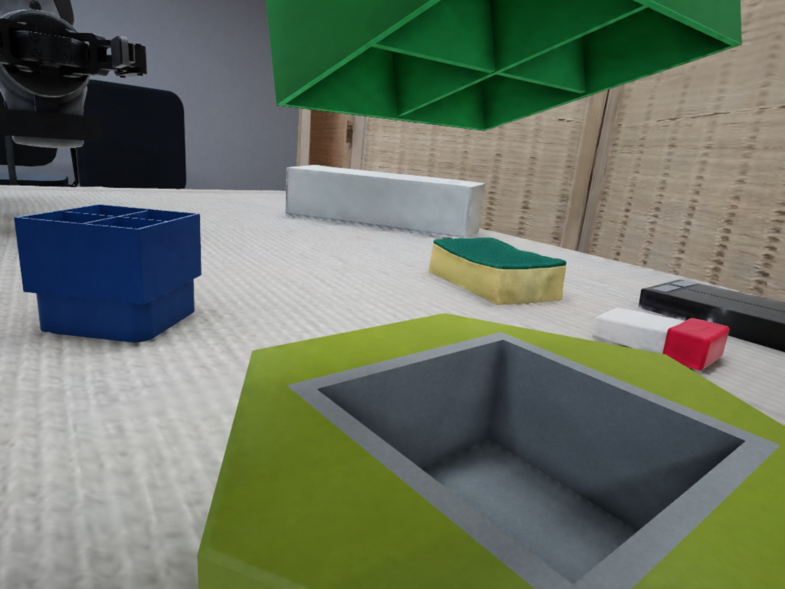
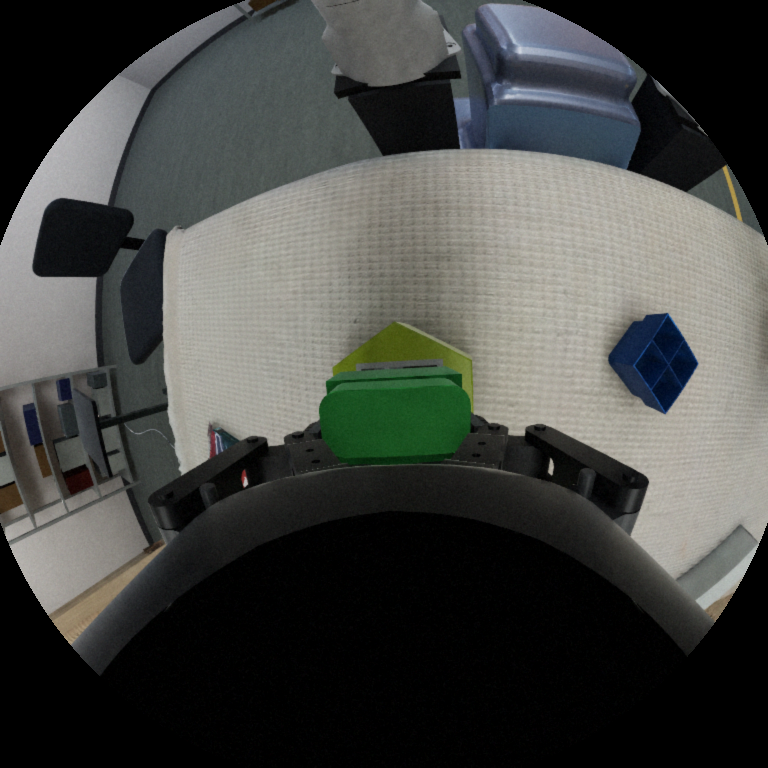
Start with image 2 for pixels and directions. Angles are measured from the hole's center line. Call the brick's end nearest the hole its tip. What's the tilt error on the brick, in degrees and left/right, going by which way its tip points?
15° left

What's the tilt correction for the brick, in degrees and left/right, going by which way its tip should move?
15° right

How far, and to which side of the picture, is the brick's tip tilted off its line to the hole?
15° to the left

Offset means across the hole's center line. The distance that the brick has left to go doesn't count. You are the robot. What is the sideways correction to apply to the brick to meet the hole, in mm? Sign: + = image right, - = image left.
-13.5 mm

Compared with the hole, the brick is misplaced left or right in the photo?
Right

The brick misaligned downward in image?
No
